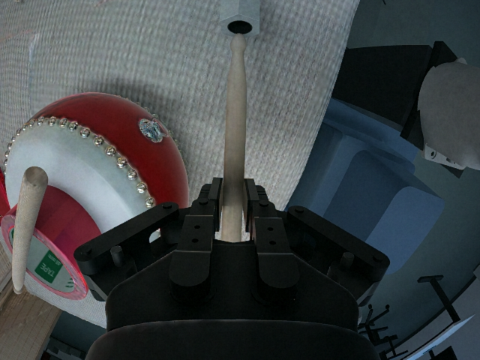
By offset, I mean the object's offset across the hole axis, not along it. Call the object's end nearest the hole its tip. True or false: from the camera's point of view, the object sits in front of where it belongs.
False
